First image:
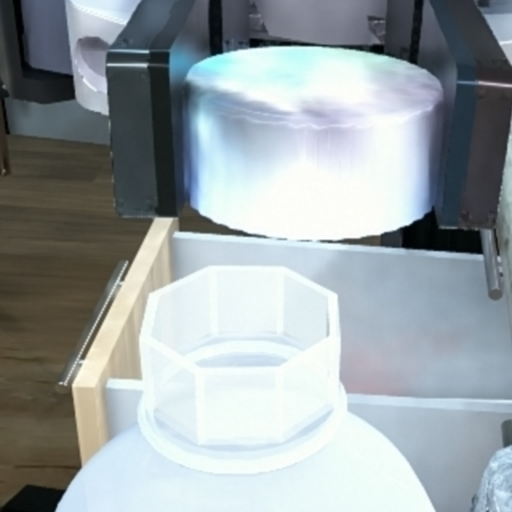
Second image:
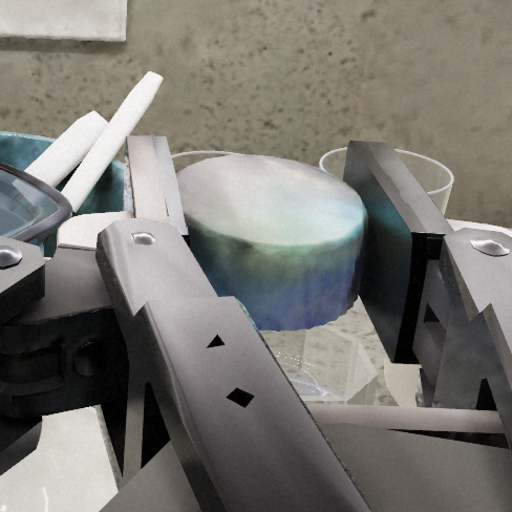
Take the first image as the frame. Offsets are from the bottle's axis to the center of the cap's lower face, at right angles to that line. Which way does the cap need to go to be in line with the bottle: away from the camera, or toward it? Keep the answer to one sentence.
It needs to go toward the camera.
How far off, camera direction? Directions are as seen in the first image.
3.0 mm too far from the camera.
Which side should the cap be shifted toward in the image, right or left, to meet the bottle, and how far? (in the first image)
Left, 9.4 mm
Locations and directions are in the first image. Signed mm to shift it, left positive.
9.4 mm
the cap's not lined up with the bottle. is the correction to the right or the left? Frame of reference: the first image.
to the left
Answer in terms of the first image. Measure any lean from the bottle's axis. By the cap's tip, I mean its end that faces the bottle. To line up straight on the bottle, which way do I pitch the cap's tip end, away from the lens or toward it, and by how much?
Away from the lens, 4°
